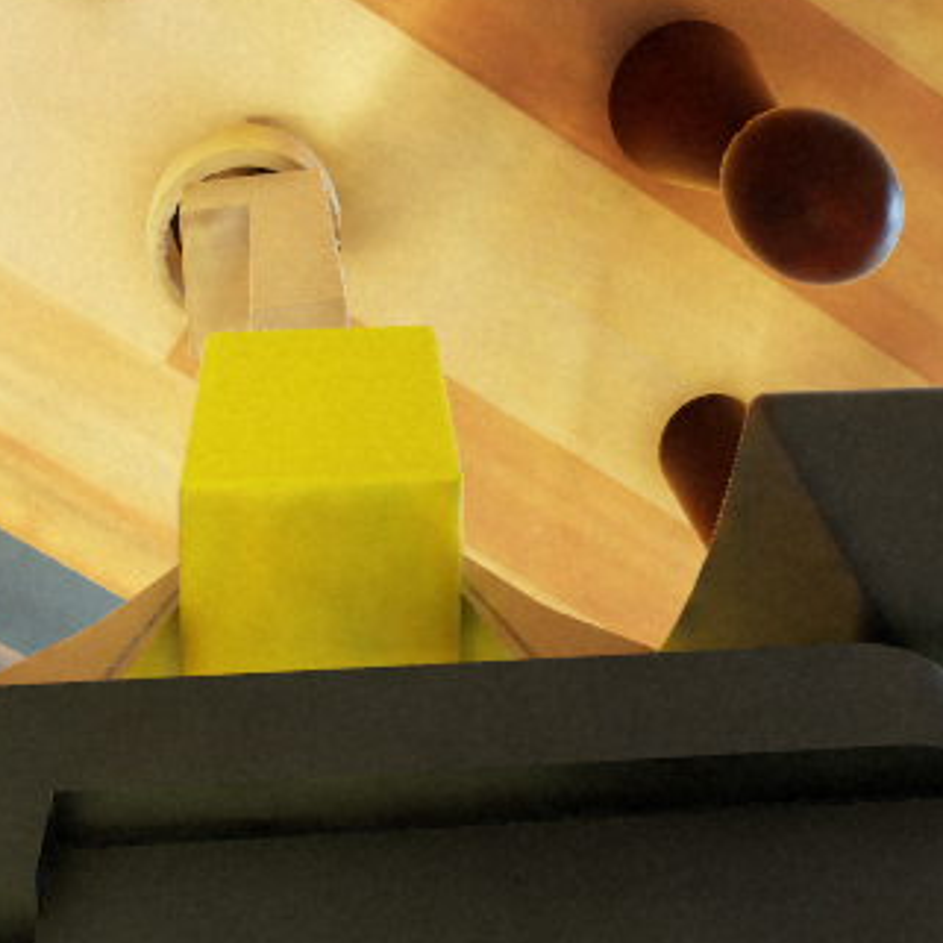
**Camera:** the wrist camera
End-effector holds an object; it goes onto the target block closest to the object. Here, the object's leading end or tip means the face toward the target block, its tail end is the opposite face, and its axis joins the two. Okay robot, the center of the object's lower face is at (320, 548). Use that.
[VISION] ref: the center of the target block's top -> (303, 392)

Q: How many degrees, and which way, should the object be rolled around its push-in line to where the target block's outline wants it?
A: 4° counterclockwise.
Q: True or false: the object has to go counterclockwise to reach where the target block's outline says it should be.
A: True.
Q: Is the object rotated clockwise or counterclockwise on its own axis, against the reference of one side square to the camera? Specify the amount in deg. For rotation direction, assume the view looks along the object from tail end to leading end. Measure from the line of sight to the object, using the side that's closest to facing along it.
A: 0°
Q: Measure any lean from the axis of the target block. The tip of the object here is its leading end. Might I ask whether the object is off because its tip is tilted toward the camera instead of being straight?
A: Yes
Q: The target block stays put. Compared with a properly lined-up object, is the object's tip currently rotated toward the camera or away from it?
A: The tip is rotated 3° toward the camera.
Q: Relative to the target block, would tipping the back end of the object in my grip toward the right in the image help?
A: Yes
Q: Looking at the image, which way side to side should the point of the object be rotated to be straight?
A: Left
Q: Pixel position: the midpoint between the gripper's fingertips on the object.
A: (311, 587)
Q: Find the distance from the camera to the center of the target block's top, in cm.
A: 20.1 cm
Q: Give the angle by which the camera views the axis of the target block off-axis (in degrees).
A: 30
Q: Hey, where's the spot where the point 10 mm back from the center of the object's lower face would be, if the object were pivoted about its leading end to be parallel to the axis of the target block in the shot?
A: (326, 607)
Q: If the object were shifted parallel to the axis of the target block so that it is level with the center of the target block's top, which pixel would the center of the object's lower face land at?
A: (304, 390)
